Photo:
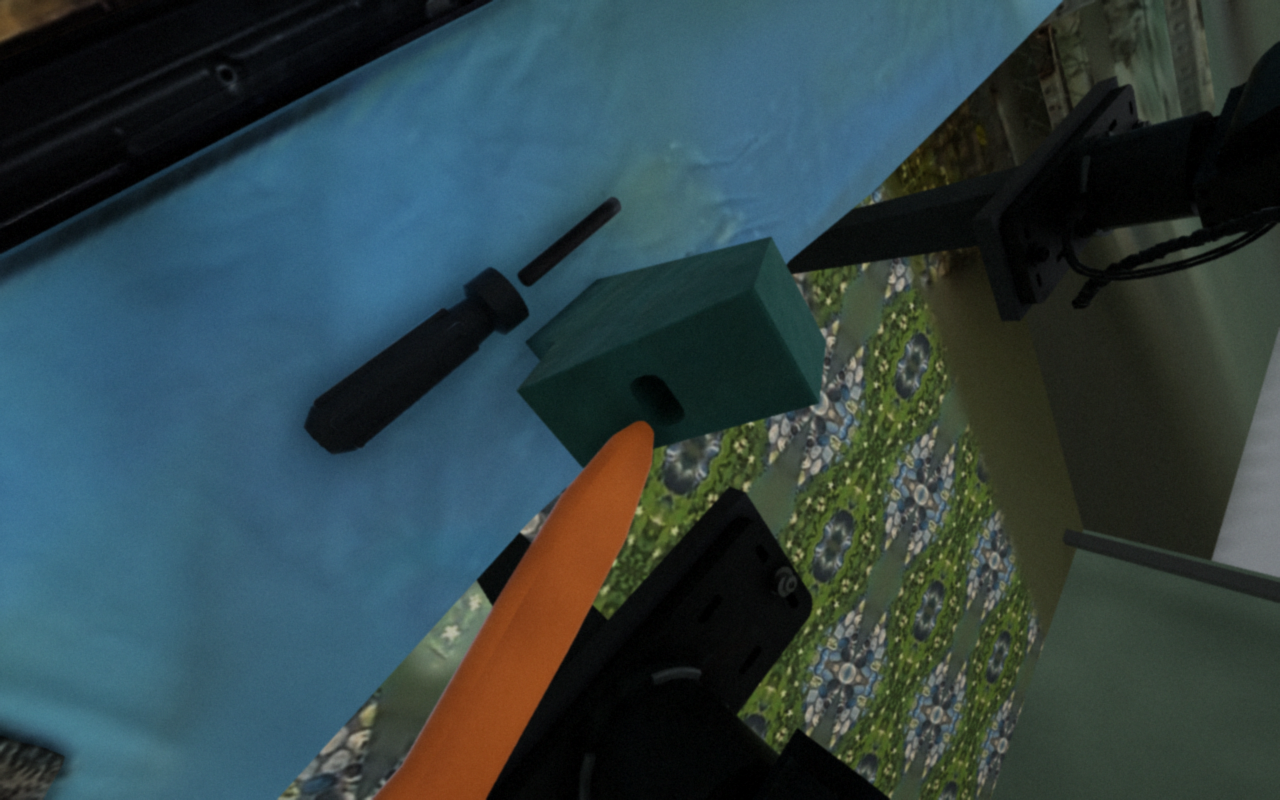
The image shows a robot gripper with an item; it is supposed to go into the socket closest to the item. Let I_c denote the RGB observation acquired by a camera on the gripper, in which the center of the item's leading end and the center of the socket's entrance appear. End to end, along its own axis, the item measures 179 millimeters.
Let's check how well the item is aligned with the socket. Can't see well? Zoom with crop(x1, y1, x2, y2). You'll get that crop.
crop(480, 280, 860, 660)
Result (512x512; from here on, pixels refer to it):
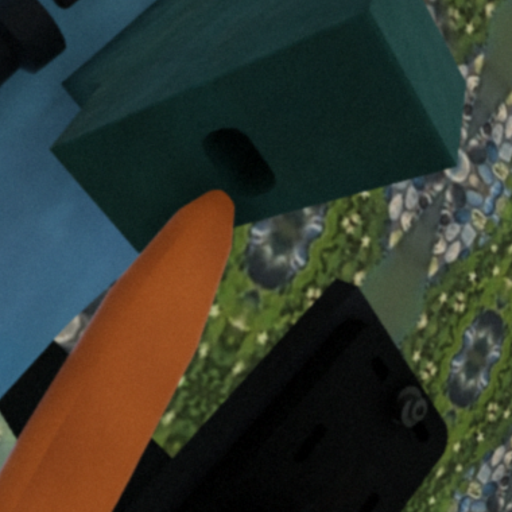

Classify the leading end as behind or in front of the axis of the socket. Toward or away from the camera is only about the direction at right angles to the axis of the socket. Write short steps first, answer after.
Leading end at (220, 200), socket at (239, 163)
Gap along the axis ≈ 6.3 mm
Pushed straight in, it lands at (230, 179)
Its miss has a component of 18.5 px away from the viewer
Scale that way ≈ 3.77 px/mm
Offset = 18.5 / 3.77 = 4.9 mm
Answer: Behind

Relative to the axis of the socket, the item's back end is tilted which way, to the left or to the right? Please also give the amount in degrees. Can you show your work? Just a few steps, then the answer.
Leading end at (220, 200)
50 mm back along its center line: (82, 443)
If it were straight, that would be at (105, 442)
The difference has a component of 20.1 px to the left
At about 7.24 px/mm, that's 20.1 / 7.24 = 2.8 mm
Its back end leans asin(2.8 / 50) = 3° that way, so its leading end points to the right
Answer: Left, 3°

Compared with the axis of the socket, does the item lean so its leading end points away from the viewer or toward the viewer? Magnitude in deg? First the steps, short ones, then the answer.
If it were straight, the item would be seen about 47° from end-on
It's seen about 51° from end-on
Its back end leans 51 - 47 = 4° away from the viewer, so its leading end points toward the viewer
Answer: Toward, 4°
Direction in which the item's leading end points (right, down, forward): [0.39, -0.64, 0.66]
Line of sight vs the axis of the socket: 43°
